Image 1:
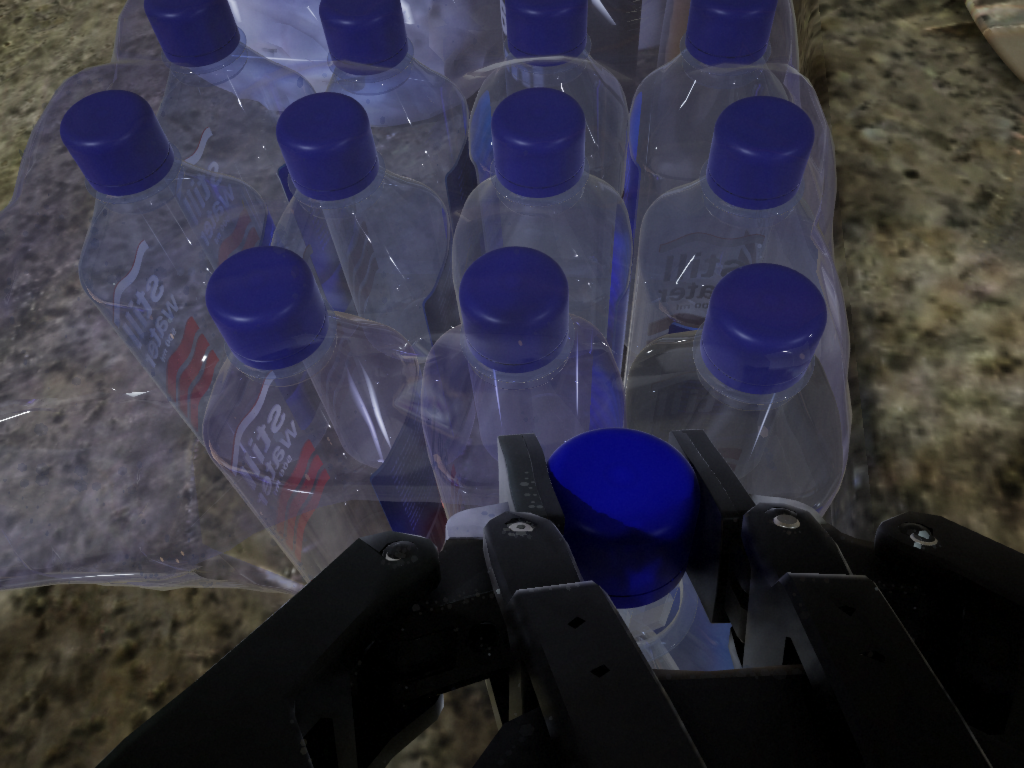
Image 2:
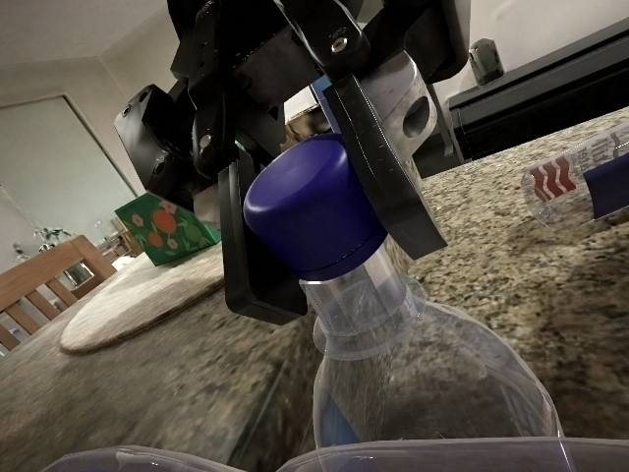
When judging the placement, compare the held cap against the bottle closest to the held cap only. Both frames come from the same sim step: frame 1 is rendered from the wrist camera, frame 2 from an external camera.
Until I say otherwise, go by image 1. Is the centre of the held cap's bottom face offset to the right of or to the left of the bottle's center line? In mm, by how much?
Left, 3 mm
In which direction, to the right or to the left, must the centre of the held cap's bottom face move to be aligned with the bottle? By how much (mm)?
Right, 3 mm
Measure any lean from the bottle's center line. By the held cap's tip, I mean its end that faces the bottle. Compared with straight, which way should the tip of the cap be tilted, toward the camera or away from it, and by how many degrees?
Away from the camera, 16°
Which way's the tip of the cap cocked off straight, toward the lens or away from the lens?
Toward
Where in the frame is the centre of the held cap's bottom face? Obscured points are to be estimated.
(613, 546)
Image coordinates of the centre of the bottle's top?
(628, 558)
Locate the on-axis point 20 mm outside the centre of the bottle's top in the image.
(635, 518)
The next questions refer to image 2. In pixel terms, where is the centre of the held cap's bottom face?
(337, 233)
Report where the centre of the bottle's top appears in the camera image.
(336, 256)
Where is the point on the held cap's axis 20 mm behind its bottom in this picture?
(291, 171)
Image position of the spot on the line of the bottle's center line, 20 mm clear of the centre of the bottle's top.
(299, 187)
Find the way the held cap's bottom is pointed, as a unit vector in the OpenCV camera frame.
[0.53, 0.65, 0.54]
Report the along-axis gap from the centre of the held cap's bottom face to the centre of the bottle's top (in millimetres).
6 mm
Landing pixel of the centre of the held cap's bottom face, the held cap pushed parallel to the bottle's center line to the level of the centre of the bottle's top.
(347, 252)
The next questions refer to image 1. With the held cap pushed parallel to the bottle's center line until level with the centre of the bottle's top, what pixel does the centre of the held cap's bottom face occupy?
(611, 556)
